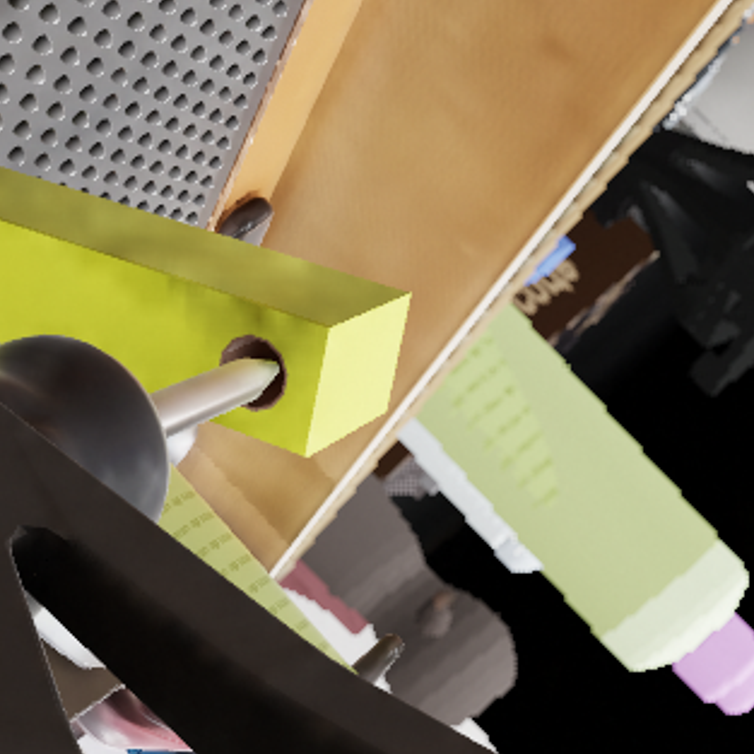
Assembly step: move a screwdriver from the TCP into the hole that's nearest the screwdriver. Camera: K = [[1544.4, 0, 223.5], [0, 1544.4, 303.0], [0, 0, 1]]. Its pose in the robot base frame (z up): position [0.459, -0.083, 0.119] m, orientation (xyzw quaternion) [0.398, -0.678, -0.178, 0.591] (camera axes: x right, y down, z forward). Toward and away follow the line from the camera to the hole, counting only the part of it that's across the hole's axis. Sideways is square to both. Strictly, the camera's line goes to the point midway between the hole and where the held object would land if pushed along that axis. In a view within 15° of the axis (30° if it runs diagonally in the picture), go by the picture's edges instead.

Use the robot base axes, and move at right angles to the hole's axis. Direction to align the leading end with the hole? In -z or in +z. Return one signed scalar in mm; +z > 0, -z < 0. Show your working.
Move down in the image ≈ -0.4 mm, along [-0.25, 0.27, 0.93]
Move away from the camera ≈ 4.1 mm, along [-0.63, 0.69, -0.36]
z: -0.4 × 0.93 + 4.1 × -0.36 = -1.8 mm
Answer: -1.8
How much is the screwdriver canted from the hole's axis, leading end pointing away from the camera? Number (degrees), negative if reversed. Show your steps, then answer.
Leading end at (274, 367)
30 mm back along its center line: (133, 426)
If it were straight, that would be at (132, 431)
The difference has a component of 3.0 px towards the camera
At about 8.19 px/mm, that's 3.0 / 8.19 = 0.4 mm
Its tail end leans asin(0.4 / 30) = 1° that way, so its leading end points away from the camera
Answer: 1
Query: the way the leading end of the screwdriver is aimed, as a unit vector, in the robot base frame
[-0.75, -0.66, 0.01]
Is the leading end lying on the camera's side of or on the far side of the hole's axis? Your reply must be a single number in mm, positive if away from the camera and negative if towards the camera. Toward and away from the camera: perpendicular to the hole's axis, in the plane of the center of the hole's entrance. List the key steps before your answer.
Leading end at (274, 367), hole at (252, 373)
Gap along the axis ≈ 1.7 mm
Pushed straight in, it lands at (281, 364)
Its miss has a component of 29.9 px towards the camera
Scale that way ≈ 7.34 px/mm
Offset = 29.9 / 7.34 = 4.1 mm
Answer: -4.1
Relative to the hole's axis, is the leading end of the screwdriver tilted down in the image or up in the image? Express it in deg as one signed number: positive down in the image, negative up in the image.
1
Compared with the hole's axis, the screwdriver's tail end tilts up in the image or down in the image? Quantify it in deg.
1 deg up
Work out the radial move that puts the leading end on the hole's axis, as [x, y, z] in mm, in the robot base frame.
[-2.5, 2.7, -1.9]
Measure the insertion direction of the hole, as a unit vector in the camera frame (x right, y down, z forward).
[0.50, -0.18, 0.85]
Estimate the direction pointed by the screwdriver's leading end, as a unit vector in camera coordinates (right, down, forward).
[0.49, -0.16, 0.86]
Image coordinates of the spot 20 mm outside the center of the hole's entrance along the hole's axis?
(162, 413)
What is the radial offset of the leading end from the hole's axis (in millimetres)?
4.1
